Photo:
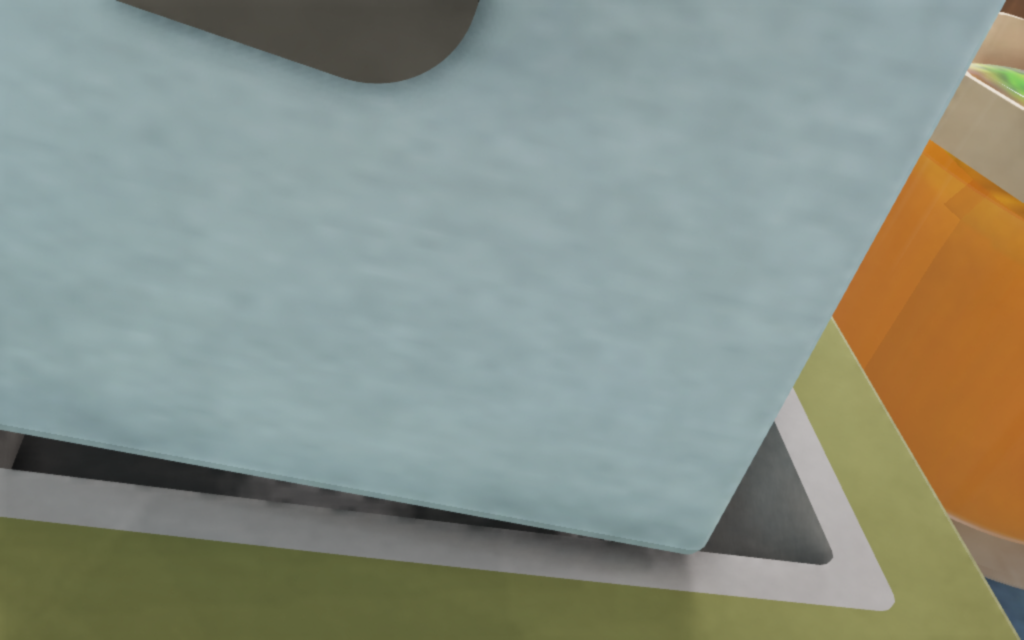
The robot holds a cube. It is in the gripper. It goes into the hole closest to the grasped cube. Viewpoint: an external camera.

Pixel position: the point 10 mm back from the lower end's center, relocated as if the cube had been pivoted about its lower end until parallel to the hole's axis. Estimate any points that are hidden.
[335, 147]
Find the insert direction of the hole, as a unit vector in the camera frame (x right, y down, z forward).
[-0.27, 0.78, 0.56]
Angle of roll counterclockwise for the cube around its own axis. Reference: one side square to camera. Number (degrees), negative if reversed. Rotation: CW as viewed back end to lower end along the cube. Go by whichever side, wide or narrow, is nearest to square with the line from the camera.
-4
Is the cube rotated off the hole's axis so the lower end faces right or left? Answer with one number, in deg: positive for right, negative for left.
+1
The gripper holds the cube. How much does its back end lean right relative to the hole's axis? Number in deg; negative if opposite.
-1
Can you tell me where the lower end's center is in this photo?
[319, 232]
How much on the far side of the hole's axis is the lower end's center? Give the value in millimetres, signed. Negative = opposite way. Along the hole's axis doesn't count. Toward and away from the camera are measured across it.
-2
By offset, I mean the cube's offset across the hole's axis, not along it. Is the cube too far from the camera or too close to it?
Too close to the camera, by 2 mm.
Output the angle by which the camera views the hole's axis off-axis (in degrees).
57
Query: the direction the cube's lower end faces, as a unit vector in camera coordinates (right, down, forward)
[-0.26, 0.78, 0.57]
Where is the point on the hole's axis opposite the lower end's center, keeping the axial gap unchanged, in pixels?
[417, 245]
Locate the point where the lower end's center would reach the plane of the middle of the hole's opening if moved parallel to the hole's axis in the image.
[316, 245]
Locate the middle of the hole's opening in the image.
[414, 257]
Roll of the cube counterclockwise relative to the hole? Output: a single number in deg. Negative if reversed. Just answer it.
-5
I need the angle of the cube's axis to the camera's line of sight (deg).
58
